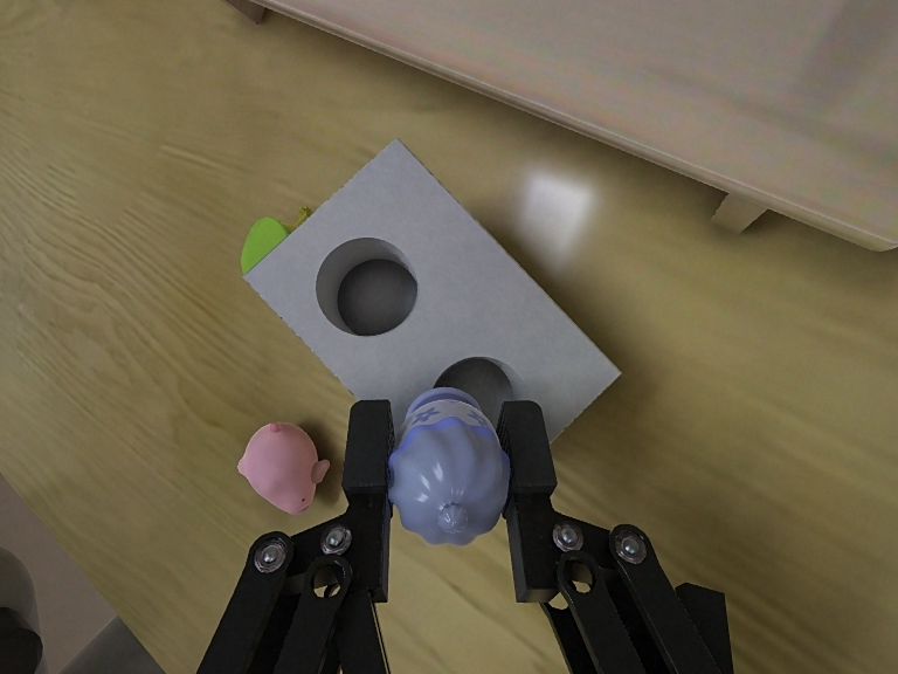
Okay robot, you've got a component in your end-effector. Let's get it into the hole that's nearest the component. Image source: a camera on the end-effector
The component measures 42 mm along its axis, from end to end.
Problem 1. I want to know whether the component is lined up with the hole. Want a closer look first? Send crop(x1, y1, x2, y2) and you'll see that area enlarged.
crop(270, 290, 550, 570)
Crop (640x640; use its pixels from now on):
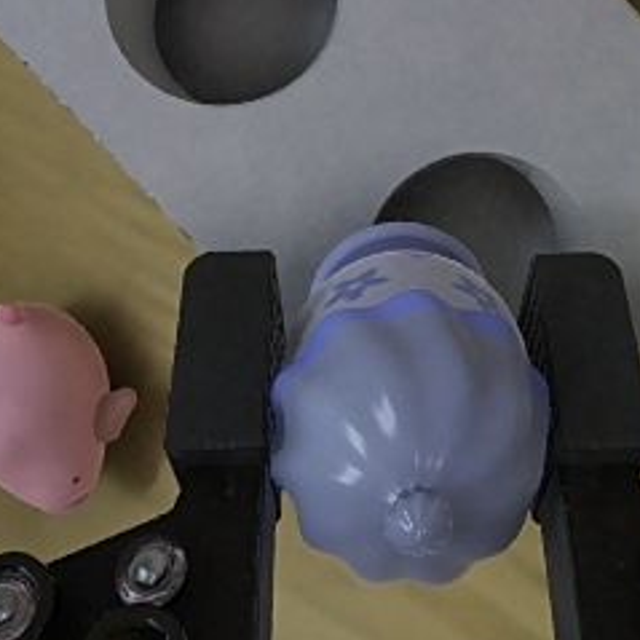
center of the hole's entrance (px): (480, 267)
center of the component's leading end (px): (399, 307)
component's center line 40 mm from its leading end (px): (418, 521)
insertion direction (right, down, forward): [-0.03, 0.05, 1.00]
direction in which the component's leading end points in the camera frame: [-0.04, -0.18, 0.98]
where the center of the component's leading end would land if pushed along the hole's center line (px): (398, 301)
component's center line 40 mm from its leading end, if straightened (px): (410, 393)
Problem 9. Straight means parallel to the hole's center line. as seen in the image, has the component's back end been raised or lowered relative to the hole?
it's been lowered.
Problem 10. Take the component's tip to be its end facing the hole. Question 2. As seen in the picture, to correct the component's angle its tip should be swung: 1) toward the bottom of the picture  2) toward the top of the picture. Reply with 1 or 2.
1
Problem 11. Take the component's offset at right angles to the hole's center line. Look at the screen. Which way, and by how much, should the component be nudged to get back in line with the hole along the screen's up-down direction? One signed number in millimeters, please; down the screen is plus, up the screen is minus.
-4 mm
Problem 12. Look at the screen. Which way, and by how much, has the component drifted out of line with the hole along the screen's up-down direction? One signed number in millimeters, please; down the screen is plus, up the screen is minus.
+4 mm
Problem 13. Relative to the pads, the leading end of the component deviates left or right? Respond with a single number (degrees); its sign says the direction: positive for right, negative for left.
+1
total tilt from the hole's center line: 13°
